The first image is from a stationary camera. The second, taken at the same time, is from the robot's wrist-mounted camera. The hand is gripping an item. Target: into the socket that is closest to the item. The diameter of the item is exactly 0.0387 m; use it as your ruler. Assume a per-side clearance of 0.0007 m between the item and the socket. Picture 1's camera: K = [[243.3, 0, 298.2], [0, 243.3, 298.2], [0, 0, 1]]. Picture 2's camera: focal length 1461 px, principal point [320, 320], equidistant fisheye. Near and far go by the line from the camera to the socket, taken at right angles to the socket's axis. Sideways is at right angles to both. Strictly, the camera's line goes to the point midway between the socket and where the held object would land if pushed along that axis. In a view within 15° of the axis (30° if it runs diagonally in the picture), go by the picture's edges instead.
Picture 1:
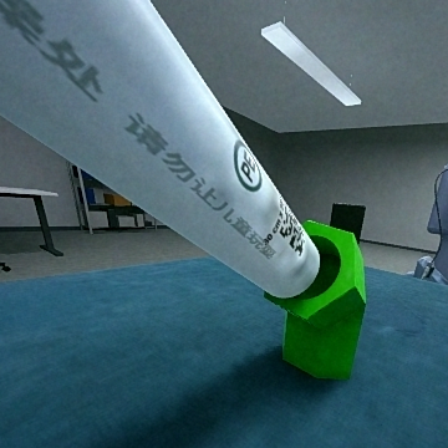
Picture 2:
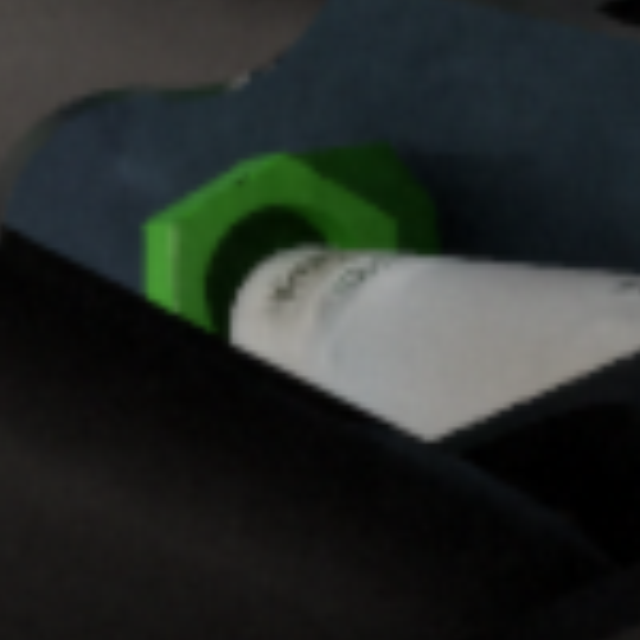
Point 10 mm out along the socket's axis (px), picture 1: [299, 258]
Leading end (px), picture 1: [289, 267]

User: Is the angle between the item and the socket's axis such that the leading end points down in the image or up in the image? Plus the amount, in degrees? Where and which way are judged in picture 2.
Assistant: 1 degree up

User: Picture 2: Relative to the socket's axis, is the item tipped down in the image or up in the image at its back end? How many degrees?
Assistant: 1 degree down
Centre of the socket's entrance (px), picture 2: [288, 288]
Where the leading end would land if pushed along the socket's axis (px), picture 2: [308, 328]

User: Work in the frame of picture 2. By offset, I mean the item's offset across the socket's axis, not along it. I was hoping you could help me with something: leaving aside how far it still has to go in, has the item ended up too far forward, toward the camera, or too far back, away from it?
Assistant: back
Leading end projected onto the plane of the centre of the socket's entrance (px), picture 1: [289, 268]
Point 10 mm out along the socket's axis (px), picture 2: [300, 290]
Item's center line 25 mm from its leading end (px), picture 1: [268, 246]
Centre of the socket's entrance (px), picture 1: [306, 266]
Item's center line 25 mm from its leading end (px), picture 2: [341, 338]
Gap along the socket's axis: 0.7 mm
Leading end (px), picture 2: [309, 329]
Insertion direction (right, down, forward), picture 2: [-0.30, -0.06, 0.95]
